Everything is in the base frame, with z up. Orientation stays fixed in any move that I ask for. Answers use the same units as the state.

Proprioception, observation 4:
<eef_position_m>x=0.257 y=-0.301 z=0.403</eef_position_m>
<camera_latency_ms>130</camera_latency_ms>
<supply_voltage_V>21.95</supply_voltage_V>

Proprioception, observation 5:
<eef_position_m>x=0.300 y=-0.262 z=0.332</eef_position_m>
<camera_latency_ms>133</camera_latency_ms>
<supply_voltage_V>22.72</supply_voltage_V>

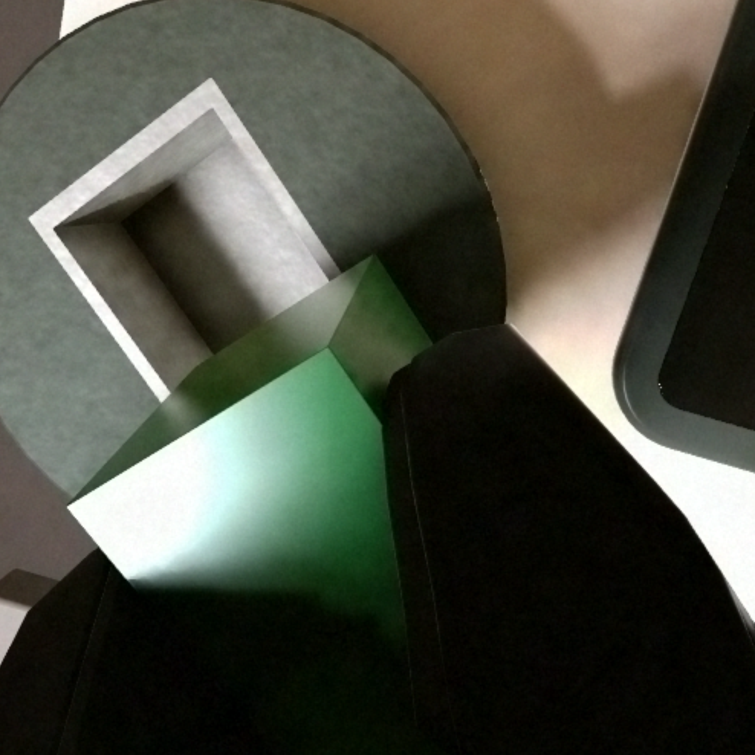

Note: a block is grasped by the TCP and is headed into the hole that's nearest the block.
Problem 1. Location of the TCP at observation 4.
x=0.257 y=-0.301 z=0.403
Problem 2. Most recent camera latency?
133 ms
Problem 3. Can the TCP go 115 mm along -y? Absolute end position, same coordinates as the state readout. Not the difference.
x=0.300 y=-0.377 z=0.332
